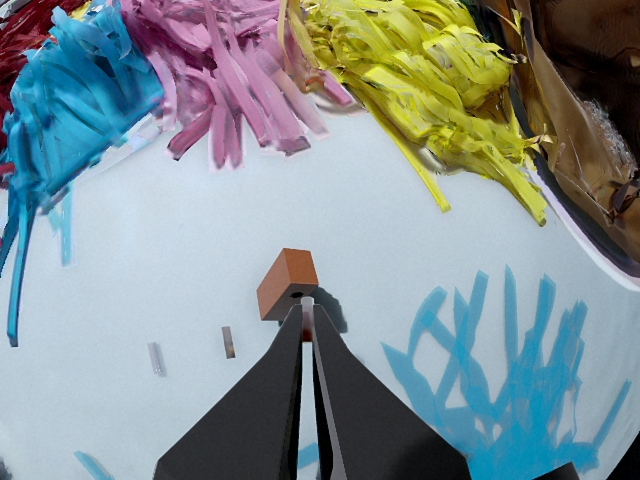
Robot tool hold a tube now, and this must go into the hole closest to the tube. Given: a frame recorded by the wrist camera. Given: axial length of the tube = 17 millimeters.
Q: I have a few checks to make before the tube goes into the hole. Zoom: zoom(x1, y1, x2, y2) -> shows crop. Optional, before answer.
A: zoom(270, 260, 370, 360)
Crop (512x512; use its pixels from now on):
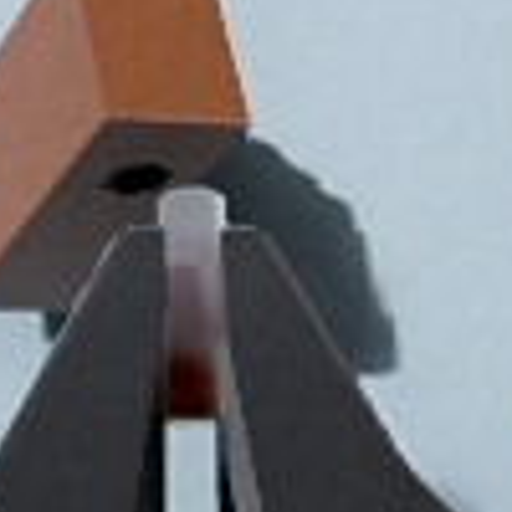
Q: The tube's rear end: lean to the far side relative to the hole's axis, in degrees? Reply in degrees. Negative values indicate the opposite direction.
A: -1
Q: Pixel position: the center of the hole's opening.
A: [137, 179]
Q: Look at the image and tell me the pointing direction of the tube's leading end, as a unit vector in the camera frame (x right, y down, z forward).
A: [-0.02, -0.81, 0.59]
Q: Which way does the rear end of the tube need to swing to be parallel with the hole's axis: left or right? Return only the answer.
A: Right
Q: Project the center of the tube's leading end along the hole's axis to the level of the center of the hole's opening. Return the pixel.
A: [177, 142]
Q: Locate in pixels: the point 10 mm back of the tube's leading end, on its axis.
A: [191, 326]
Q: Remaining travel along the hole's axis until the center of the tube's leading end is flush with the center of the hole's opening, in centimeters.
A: 0.49 cm
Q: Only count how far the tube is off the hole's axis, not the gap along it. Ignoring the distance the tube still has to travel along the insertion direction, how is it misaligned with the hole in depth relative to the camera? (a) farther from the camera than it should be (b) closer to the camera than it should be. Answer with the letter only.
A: b
